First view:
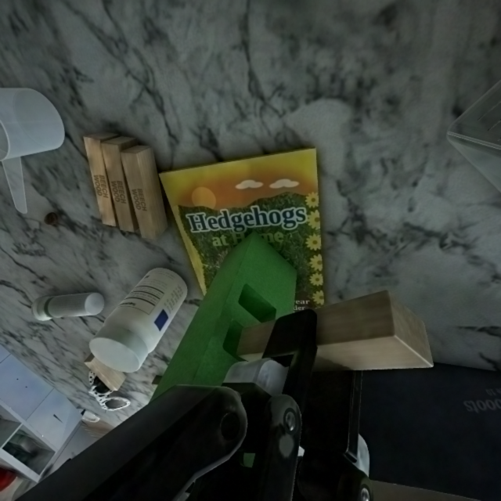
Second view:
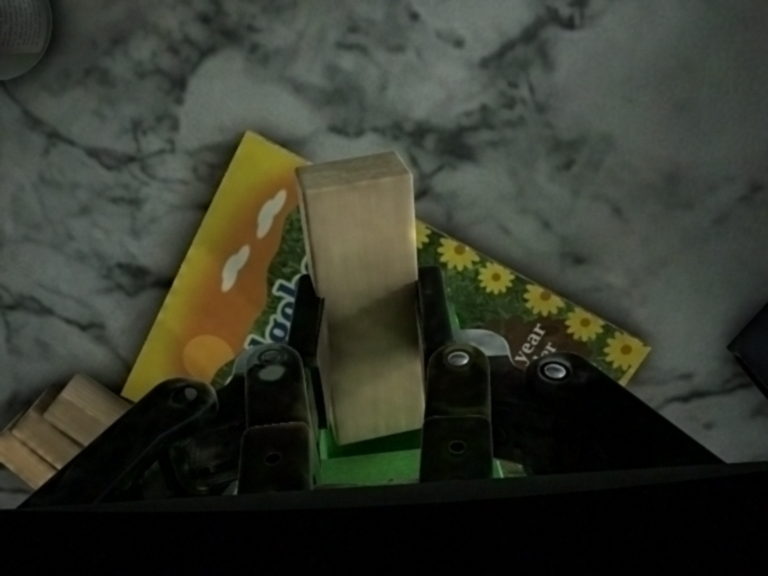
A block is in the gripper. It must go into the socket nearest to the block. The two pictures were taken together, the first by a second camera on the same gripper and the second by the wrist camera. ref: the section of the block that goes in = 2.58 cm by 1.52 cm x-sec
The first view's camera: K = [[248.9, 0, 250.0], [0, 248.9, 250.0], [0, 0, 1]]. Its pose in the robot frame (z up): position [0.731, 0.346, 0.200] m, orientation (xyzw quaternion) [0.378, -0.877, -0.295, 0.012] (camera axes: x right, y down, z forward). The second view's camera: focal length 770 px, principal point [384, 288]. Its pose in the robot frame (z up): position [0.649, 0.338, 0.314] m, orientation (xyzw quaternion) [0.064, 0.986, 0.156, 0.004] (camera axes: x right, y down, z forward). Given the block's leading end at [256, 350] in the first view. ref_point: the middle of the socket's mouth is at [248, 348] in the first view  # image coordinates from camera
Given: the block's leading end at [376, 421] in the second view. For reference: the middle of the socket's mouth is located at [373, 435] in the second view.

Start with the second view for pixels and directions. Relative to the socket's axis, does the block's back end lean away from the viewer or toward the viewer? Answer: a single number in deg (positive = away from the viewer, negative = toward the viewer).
-14
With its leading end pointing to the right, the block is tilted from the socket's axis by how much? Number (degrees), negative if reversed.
-1
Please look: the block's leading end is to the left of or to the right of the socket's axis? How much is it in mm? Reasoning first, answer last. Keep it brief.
Leading end at [376, 421], socket at [373, 435]
Gap along the axis ≈ 6.0 mm
Pushed straight in, it lands at [379, 439]
Its miss has a component of 5.0 px to the right
Scale that way ≈ 3.5 px/mm
Offset = 5.0 / 3.5 = 1.4 mm
Final answer: right, 1.4 mm
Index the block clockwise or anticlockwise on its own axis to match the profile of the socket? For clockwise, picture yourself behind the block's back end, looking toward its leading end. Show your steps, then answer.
Across its leading end, its midline runs from [332, 430] to [419, 411]
Matched to the socket, that would run from [332, 425] to [421, 416]
So it's rolled about 11° anticlockwise
Final answer: clockwise
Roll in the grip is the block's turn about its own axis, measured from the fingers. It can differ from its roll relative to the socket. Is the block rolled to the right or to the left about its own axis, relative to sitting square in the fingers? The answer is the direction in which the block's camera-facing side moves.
right
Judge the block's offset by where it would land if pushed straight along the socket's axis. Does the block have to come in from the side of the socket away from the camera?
No
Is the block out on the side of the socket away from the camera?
No
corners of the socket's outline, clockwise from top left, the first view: [232, 317], [270, 348], [265, 381], [221, 348]
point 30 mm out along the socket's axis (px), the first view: [289, 327]
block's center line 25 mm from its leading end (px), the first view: [291, 345]
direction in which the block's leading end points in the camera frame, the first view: [-0.63, 0.38, 0.68]
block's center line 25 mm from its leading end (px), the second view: [367, 349]
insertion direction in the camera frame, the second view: [0.13, 0.94, 0.31]
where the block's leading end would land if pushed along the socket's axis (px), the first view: [249, 354]
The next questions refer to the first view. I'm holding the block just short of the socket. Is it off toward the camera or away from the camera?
It's off toward the camera.
